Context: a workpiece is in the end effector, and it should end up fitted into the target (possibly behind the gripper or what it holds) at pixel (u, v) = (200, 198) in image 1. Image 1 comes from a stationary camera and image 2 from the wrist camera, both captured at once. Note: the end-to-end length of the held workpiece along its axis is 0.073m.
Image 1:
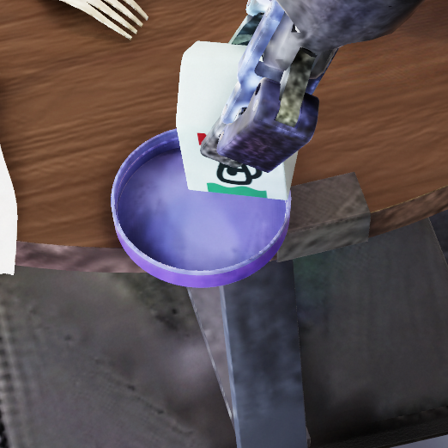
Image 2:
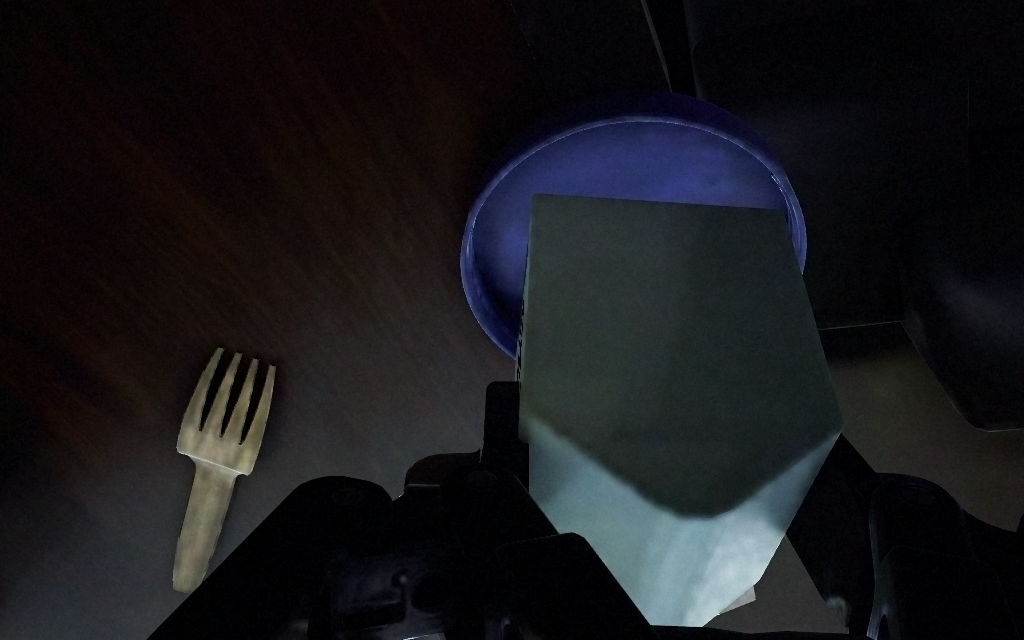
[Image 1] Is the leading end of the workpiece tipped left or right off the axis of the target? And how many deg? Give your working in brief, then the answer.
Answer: Leading end at [247, 154]
50 mm back along its center line: [237, 93]
If it were straight, that would be at [248, 92]
The difference has a component of 10.4 px left
At about 2.09 px/mm, that's 10.4 / 2.09 = 5.0 mm
Its back end leans asin(5.0 / 50) = 6° that way, so its leading end points right
Answer: Right, 6 degrees
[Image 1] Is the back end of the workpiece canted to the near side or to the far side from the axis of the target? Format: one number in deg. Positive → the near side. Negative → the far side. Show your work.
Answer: Leading end at [247, 154]
50 mm back along its center line: [237, 93]
If it were straight, that would be at [248, 92]
The difference has a component of 0.4 px to the near side
At about 1.66 px/mm, that's 0.4 / 1.66 = 0.2 mm
Its back end leans asin(0.2 / 50) = 0° that way
Answer: 0
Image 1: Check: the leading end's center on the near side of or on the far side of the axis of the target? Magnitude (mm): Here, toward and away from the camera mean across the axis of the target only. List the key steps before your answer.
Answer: Image 1: leading end at [247, 154], target at [200, 198]
Image 2: leading end at [637, 290], target at [630, 270]
Let g be the gap along the axis, d the offset away from image 1's camera, and s the offset to the right in image 1
s ≈ 23.7 mm
In image 1 it looks 21.4 mm out along the axis: 0.57 g + 0.82 d - 0.02 s = 21.4
In image 2 it looks 1.2 mm across the axis (right is positive): -1.0 d + 0.02 s = 1.2
Solving: g = 39.4 mm, d = -0.7 mm
Answer: Near side, 0.7 mm
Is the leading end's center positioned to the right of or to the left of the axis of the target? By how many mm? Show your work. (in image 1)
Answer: Leading end at [247, 154], target at [200, 198]
Gap along the axis ≈ 39.0 mm
Pushed straight in, it lands at [246, 199]
Its miss has a component of 45.9 px right
Scale that way ≈ 1.93 px/mm
Offset = 45.9 / 1.93 = 23.8 mm
Answer: Right, 23.8 mm
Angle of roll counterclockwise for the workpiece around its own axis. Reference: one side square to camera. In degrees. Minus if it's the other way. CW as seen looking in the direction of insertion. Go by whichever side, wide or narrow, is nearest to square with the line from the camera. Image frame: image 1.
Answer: -18
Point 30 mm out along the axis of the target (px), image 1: [200, 164]
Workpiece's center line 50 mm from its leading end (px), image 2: [656, 481]
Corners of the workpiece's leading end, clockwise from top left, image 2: [531, 190], [784, 207], [724, 371], [515, 358]
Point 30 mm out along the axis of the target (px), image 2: [636, 343]
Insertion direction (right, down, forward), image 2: [0.05, -0.64, 0.76]
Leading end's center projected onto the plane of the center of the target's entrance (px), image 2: [628, 196]
